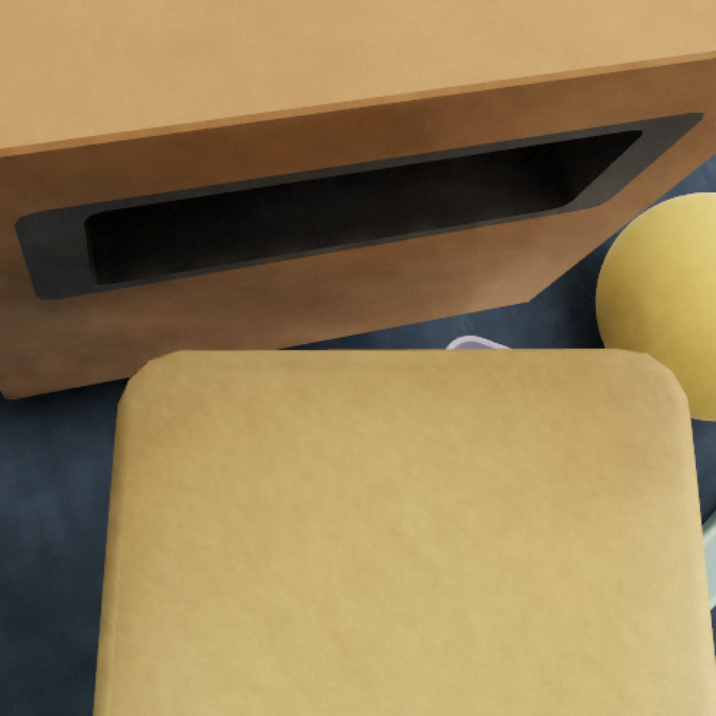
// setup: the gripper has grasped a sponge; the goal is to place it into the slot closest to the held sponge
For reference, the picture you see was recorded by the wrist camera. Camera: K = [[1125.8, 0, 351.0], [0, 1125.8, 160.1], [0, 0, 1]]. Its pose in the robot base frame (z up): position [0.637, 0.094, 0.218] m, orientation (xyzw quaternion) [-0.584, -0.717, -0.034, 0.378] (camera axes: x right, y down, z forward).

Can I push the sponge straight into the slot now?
Not yet. Tilt the sponge's back end 13° right and 2° away from the camera, pivoting on its leading end. Turn it 13° clockwise, as seen from its back end. Shift the sponge 3 mm towards the camera. Then push it straight in.

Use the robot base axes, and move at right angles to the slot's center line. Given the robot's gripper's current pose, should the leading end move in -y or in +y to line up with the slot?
-y

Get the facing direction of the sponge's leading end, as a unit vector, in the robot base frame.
[-0.99, -0.12, 0.12]

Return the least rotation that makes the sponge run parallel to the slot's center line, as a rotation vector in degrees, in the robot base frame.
[2, -6, 11]

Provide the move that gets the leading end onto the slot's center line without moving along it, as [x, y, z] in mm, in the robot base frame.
[0.6, -2.0, 2.1]
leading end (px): (399, 366)
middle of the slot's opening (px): (361, 210)
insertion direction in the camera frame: [-0.22, -0.92, 0.33]
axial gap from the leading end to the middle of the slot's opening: 22 mm
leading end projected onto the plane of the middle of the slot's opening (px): (363, 215)
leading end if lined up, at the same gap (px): (397, 363)
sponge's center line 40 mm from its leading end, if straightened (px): (476, 684)
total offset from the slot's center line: 3 mm
